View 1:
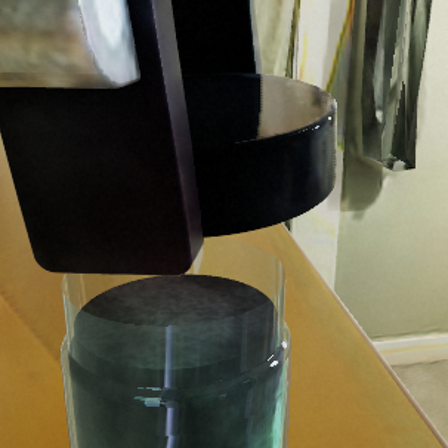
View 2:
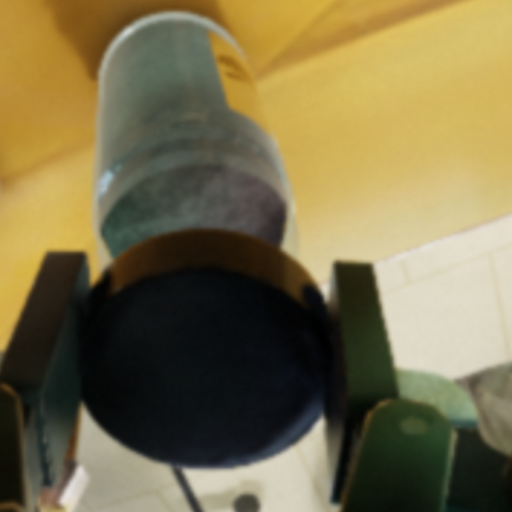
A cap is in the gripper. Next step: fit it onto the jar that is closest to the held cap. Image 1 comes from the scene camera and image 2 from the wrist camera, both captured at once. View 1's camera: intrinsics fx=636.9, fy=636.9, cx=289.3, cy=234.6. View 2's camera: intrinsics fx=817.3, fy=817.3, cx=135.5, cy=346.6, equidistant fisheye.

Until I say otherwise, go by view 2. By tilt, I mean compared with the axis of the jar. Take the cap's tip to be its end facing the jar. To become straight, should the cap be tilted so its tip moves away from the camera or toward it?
It should be tilted so its tip moves toward the camera.

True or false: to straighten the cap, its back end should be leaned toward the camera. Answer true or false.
false

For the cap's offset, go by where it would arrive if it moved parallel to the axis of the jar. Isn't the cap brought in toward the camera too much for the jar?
No

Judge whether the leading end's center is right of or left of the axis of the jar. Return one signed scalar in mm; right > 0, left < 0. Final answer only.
-0.7

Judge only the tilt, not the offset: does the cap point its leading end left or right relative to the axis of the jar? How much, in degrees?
Right, 7°

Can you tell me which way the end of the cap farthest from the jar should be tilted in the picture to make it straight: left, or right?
Right
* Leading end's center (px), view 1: (203, 178)
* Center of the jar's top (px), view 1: (178, 314)
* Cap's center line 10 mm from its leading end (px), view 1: (198, 120)
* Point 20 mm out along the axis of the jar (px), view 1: (174, 211)
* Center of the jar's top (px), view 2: (195, 230)
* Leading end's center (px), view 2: (206, 334)
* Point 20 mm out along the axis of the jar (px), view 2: (204, 289)
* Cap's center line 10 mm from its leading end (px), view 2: (204, 370)
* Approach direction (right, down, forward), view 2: [-0.02, -0.65, 0.76]
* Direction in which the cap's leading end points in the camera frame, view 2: [0.10, -0.63, 0.77]
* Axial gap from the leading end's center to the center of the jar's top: 26.2 mm
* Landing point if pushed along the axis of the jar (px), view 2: (195, 252)
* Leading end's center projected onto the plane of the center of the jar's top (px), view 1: (206, 317)
